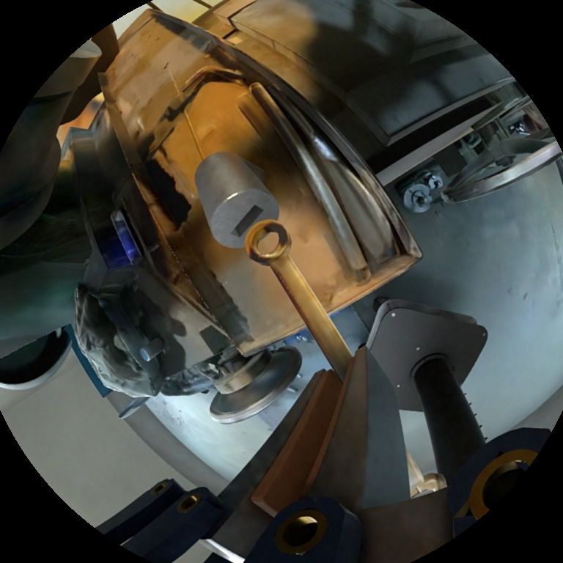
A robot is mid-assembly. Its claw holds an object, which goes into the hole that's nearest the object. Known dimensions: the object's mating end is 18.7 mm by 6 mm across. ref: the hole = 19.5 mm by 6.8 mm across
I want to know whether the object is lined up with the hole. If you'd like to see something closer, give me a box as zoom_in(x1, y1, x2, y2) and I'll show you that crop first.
zoom_in(130, 140, 400, 410)
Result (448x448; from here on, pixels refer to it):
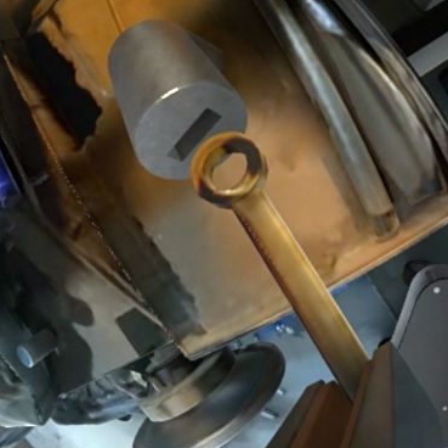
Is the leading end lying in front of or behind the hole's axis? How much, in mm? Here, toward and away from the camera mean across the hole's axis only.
In front, 5.7 mm
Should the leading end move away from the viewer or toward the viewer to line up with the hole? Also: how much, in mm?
Away, 5.7 mm
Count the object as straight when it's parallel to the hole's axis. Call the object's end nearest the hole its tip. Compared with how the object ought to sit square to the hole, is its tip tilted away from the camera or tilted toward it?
Toward it
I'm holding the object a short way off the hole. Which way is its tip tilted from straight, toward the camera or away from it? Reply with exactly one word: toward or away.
toward
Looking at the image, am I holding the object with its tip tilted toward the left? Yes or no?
Yes
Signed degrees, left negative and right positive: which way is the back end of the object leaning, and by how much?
+2°
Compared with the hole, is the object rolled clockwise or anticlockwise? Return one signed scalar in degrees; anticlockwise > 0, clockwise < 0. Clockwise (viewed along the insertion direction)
-14
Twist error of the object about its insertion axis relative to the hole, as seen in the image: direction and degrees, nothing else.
clockwise 14°
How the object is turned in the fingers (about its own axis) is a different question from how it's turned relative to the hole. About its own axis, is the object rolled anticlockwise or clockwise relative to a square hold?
Clockwise
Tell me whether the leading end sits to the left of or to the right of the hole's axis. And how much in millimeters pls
Right, 3.1 mm
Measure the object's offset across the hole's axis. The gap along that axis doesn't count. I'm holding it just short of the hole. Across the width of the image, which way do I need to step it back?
To the left.
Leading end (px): (211, 144)
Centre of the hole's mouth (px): (193, 135)
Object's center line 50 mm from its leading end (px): (318, 311)
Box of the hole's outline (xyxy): [165, 107, 222, 162]
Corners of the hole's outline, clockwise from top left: (207, 107), (222, 116), (182, 162), (165, 155)
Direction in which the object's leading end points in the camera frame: [-0.50, -0.81, 0.31]
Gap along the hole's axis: 12.7 mm
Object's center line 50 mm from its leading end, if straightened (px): (309, 309)
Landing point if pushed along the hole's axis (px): (195, 118)
